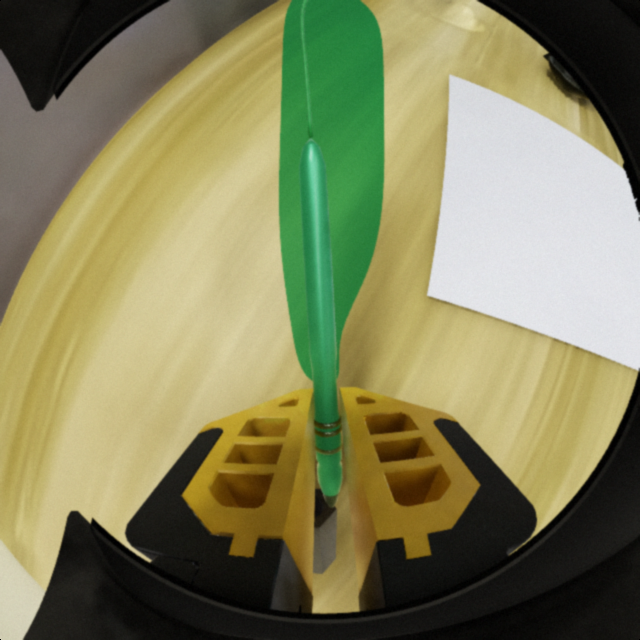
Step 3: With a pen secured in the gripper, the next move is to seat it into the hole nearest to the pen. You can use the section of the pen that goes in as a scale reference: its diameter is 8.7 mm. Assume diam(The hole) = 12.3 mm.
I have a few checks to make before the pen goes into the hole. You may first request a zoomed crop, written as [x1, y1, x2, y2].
[240, 410, 390, 560]
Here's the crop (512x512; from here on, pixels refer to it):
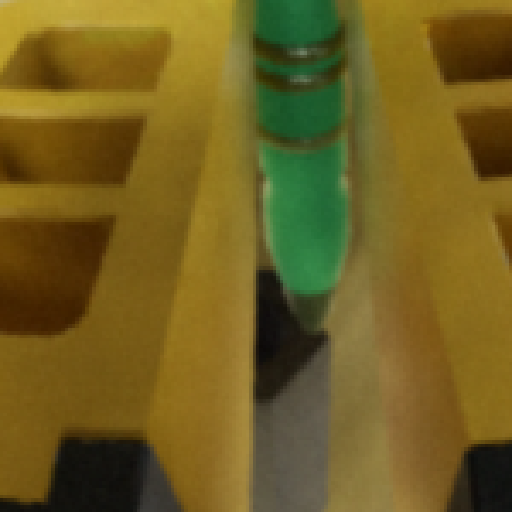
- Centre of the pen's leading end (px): (313, 329)
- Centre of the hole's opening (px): (232, 329)
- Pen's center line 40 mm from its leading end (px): (296, 34)
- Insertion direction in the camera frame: [0.03, 0.93, 0.37]
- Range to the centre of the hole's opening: 13.0 cm
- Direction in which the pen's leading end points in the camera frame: [0.06, 0.98, 0.21]
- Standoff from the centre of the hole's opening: 3.2 mm
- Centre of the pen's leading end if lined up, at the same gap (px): (230, 314)
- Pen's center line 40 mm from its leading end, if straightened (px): (311, 76)
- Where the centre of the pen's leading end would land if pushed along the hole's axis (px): (313, 344)

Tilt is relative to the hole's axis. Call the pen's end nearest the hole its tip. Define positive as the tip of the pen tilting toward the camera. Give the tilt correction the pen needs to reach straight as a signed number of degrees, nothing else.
-10

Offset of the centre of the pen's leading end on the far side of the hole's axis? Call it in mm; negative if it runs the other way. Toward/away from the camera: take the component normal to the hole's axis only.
-2.6

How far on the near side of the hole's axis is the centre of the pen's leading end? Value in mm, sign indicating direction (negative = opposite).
2.6

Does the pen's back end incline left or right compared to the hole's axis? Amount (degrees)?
Left, 1°

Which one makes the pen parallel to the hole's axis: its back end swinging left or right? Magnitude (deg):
Right, 1°
